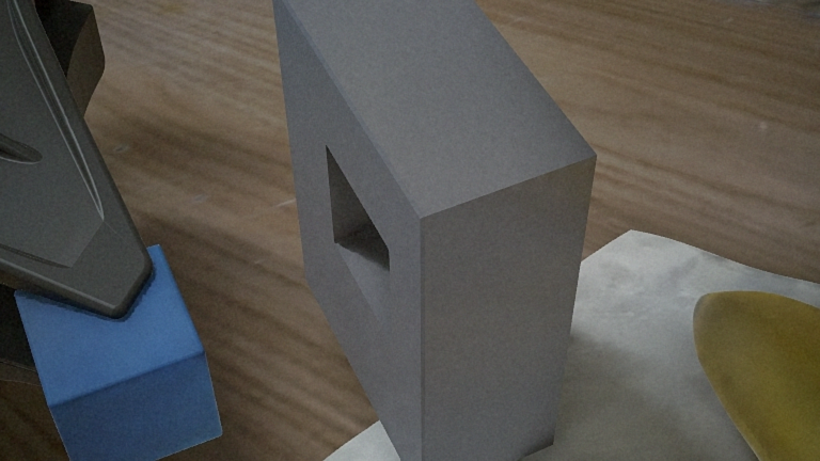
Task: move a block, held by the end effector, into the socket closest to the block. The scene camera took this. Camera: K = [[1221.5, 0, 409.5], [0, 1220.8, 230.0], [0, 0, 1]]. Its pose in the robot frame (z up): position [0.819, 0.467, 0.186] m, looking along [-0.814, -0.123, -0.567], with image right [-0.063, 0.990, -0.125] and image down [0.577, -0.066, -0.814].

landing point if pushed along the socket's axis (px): [370, 274]
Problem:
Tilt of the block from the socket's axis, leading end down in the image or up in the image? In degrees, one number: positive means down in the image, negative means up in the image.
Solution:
+1
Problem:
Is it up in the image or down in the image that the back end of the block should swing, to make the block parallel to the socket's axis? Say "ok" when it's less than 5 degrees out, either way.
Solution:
ok
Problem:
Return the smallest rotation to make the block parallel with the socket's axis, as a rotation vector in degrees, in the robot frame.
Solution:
[1, 0, 0]
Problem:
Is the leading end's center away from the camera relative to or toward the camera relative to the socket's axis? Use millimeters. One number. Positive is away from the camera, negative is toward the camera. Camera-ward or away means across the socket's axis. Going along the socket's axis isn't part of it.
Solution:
-0.7
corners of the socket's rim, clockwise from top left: [325, 143], [389, 249], [392, 346], [334, 242]
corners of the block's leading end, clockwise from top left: [159, 241], [205, 351], [224, 436], [180, 330]
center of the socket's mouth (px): [359, 245]
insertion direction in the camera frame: [0.91, -0.33, 0.27]
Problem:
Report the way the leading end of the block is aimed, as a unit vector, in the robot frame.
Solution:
[-0.46, 0.89, -0.01]
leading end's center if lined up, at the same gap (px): [181, 309]
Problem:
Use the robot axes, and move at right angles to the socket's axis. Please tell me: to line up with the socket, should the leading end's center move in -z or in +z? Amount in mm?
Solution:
+z, 4.1 mm
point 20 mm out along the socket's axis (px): [256, 282]
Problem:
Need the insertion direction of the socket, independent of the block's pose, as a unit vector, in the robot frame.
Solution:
[-0.46, 0.89, 0.00]
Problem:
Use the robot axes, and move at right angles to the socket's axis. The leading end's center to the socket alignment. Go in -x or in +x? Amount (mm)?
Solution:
-x, 3.5 mm
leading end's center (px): [192, 339]
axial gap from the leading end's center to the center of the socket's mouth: 34.2 mm
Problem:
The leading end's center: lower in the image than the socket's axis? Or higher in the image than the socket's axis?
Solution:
lower
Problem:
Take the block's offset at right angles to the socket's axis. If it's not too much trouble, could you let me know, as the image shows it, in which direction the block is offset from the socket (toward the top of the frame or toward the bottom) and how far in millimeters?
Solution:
Toward the bottom of the frame, 5.6 mm
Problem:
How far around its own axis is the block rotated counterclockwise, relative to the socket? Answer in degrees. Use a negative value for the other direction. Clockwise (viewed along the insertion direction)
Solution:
0
